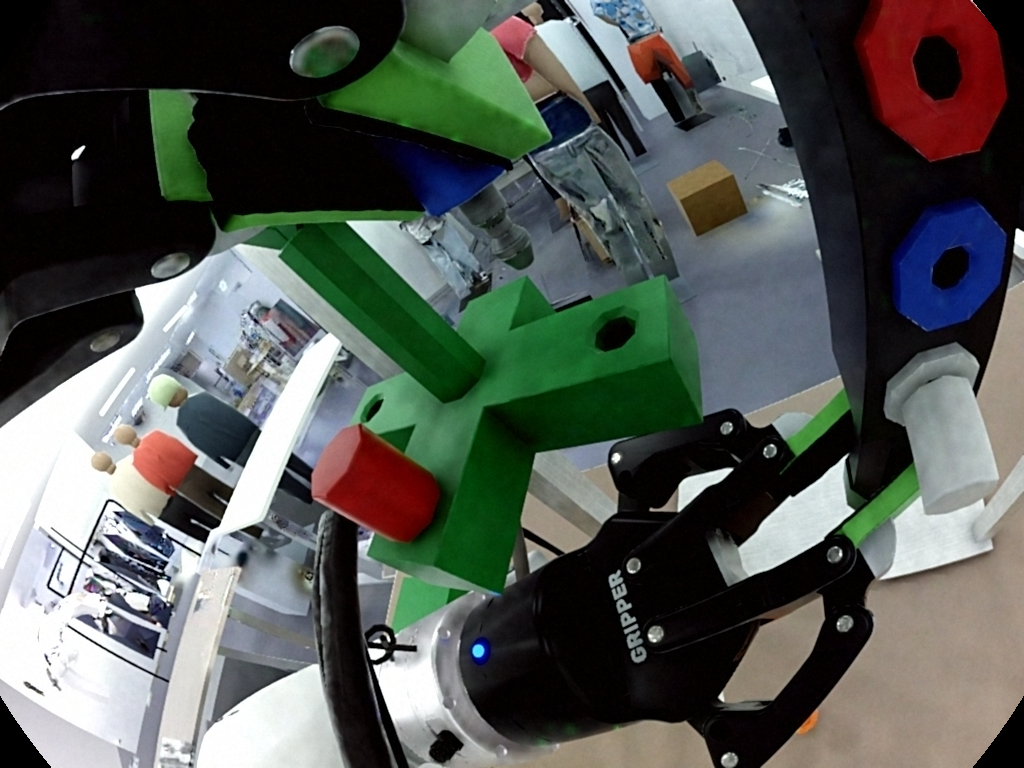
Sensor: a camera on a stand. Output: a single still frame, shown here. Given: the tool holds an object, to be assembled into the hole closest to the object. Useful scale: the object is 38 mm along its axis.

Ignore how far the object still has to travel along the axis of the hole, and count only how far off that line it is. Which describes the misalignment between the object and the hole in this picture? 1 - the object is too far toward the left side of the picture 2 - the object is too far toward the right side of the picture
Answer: 1
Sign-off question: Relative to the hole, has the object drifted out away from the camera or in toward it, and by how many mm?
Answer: Out away from the camera, 2 mm
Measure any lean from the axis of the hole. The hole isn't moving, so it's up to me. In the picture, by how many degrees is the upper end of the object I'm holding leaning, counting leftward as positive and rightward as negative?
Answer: -3°
